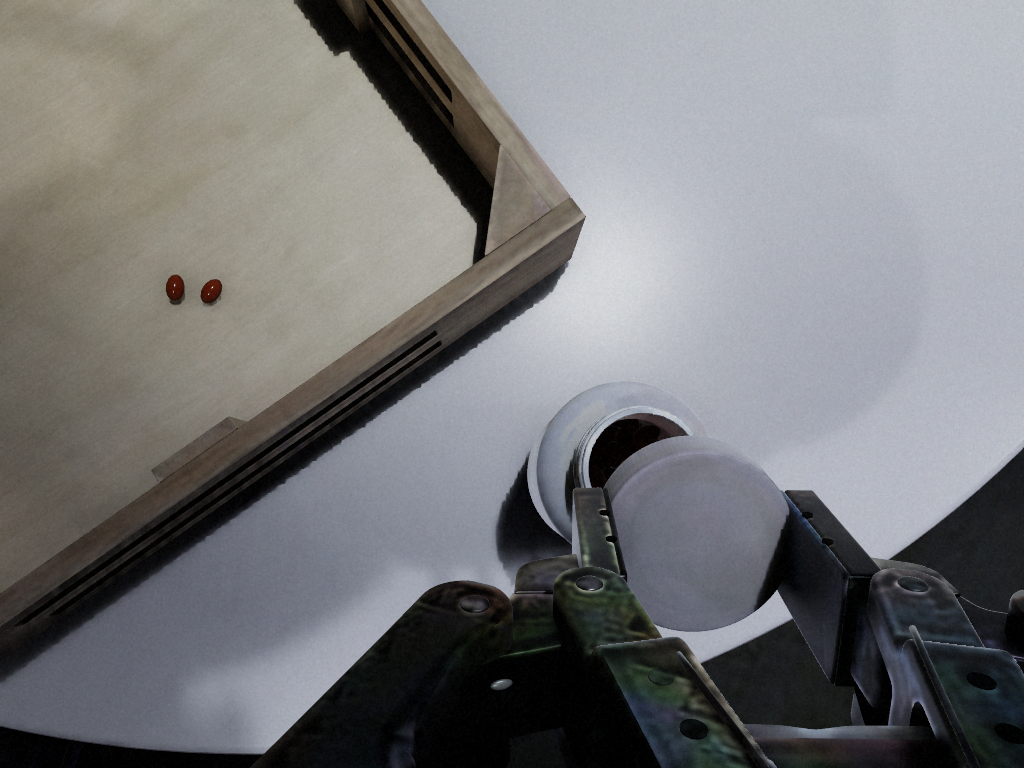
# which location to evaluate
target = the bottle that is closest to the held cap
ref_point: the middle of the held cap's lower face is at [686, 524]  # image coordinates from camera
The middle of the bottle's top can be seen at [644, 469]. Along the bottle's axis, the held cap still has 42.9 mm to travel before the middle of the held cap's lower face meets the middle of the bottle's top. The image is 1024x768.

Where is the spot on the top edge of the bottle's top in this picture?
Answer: [643, 406]
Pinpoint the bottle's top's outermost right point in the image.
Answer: [708, 469]
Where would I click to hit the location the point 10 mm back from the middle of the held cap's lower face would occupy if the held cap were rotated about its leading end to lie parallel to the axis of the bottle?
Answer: [698, 526]
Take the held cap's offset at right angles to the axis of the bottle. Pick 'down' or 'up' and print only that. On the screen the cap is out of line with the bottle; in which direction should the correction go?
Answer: up
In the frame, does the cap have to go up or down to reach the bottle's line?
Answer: It has to go up in the frame.
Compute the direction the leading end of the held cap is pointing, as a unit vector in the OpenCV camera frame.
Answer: [0.01, -0.21, 0.98]
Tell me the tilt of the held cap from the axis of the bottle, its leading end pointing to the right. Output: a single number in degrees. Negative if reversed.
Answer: 2
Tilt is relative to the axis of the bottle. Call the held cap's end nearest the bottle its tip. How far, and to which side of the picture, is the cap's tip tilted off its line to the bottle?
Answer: 2° to the right
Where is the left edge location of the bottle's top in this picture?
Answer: [581, 469]
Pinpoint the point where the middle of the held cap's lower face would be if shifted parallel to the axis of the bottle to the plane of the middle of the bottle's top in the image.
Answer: [646, 516]
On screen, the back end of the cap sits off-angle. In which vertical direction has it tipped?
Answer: Down
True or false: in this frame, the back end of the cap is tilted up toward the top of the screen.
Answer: False
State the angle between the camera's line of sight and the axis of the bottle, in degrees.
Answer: 12°
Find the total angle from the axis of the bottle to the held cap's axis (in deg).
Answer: 20°
